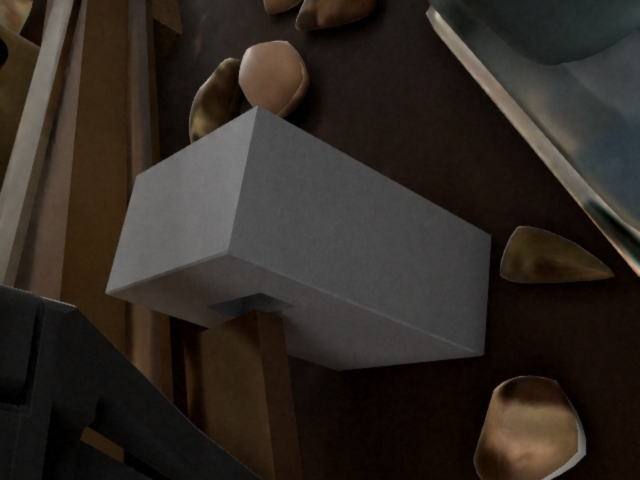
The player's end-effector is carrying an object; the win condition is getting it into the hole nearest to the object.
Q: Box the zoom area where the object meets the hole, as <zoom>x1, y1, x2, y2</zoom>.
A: <zoom>70, 180, 370, 480</zoom>
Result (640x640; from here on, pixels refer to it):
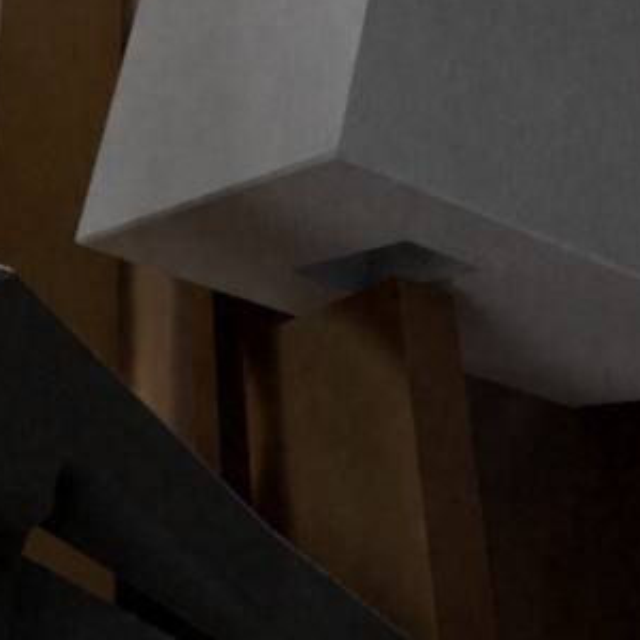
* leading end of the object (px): (346, 317)
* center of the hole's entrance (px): (382, 270)
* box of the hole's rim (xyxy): [286, 240, 484, 296]
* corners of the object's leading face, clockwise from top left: (241, 341), (396, 274), (452, 293), (300, 356)
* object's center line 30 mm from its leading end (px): (368, 544)
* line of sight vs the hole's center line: 74°
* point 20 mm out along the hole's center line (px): (353, 420)
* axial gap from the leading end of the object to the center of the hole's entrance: 6 mm
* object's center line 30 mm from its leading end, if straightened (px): (301, 547)
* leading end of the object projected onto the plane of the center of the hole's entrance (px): (354, 274)
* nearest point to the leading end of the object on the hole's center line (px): (373, 314)
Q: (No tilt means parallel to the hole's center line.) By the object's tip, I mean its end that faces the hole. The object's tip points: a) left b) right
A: a
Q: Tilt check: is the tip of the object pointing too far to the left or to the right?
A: left
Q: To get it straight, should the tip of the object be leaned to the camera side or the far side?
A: Lean it 7° to the camera side.
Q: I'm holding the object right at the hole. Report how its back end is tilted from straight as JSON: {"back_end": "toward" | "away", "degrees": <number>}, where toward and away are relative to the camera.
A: {"back_end": "toward", "degrees": 7}
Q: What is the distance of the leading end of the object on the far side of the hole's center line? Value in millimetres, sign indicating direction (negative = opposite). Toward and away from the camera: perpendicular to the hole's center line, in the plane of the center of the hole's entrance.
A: +4
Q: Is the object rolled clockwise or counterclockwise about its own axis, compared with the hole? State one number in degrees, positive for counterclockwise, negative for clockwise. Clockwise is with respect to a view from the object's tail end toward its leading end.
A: -14
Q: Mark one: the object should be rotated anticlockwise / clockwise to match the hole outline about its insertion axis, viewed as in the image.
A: anticlockwise
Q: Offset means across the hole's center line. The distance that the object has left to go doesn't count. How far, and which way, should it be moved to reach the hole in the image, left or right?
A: 3 mm right
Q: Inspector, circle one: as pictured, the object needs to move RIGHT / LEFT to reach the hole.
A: Right
